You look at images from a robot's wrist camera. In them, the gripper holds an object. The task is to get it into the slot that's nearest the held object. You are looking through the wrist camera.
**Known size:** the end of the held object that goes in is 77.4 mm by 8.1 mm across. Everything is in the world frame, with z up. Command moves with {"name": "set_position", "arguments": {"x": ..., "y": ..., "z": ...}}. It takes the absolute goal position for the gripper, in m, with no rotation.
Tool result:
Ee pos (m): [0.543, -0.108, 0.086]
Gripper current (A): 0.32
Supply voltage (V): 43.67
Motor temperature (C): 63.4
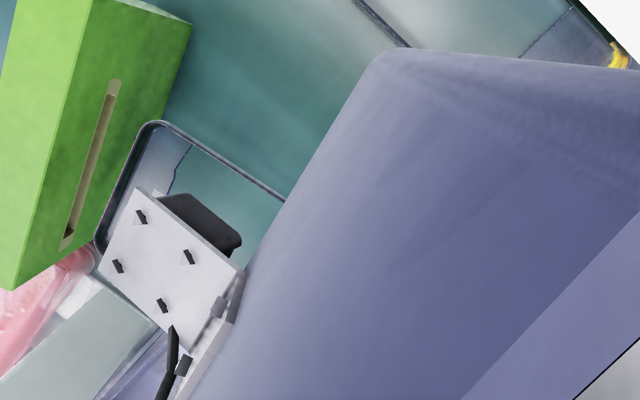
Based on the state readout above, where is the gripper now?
[0.543, -0.108, 0.086]
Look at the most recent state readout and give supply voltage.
43.67 V
